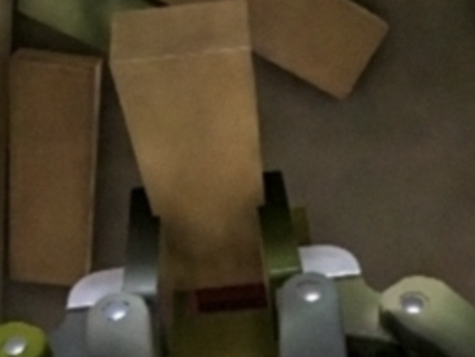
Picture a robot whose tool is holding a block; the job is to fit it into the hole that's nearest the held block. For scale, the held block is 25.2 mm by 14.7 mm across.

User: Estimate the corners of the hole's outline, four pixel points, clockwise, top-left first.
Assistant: (188, 261), (284, 253), (290, 305), (191, 313)
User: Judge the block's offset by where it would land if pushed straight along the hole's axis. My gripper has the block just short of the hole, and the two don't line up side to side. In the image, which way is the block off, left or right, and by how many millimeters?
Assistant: Left, 3.9 mm
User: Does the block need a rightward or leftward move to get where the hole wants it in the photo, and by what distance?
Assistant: Rightward, 3.9 mm
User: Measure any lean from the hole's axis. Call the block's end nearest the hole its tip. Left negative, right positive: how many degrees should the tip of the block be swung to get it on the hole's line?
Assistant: -2°
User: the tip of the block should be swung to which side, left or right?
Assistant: left
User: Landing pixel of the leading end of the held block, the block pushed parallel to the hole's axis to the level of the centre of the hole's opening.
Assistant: (222, 267)
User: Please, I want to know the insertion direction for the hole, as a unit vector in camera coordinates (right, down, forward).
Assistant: [0.04, 0.48, 0.87]
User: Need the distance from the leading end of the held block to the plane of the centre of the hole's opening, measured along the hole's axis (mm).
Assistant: 1.9
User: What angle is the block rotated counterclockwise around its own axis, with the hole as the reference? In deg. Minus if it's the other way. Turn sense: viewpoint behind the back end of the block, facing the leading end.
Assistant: 0
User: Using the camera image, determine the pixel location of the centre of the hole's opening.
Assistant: (238, 283)
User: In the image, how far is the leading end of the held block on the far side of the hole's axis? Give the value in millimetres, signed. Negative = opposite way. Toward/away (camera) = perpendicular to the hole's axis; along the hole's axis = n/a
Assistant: 5.2
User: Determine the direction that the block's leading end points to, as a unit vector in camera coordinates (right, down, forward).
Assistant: [0.08, 0.58, 0.81]
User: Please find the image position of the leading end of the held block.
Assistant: (221, 264)
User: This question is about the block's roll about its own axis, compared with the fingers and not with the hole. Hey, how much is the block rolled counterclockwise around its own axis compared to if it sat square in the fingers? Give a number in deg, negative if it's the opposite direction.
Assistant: -1
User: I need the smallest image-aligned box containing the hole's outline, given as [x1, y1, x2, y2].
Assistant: [188, 253, 290, 313]
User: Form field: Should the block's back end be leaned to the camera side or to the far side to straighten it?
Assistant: The back end should be leaned 7° to the camera side.
